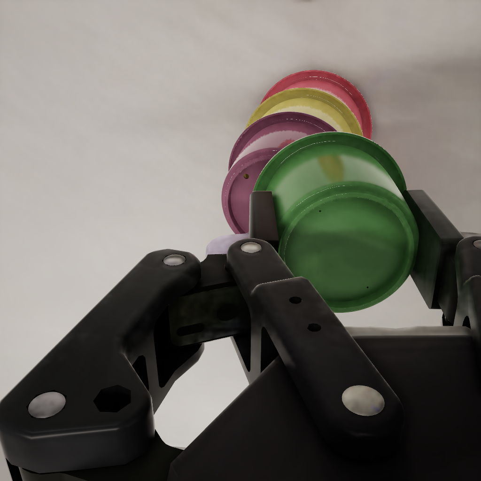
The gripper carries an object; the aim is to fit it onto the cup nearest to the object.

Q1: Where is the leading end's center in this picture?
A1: (327, 207)
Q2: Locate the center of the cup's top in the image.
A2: (275, 207)
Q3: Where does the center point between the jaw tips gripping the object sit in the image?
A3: (333, 215)
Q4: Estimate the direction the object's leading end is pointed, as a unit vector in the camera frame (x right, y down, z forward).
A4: [0.00, -0.44, 0.90]
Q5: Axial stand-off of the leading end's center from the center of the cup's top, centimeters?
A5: 1.66 cm
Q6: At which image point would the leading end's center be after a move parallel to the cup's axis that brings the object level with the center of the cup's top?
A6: (332, 190)
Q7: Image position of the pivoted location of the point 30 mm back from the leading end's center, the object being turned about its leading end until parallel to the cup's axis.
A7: (318, 244)
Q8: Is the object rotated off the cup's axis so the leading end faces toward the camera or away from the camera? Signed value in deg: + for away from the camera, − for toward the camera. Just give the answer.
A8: 5
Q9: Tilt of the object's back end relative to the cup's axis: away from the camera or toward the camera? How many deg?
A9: toward, 5 deg
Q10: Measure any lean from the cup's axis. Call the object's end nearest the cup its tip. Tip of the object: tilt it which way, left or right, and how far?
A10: 13° to the right
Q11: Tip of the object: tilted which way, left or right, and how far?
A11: 13° to the left
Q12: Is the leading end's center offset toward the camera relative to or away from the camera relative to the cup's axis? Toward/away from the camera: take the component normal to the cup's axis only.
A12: toward
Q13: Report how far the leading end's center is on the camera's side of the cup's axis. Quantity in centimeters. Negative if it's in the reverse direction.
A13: 1.48
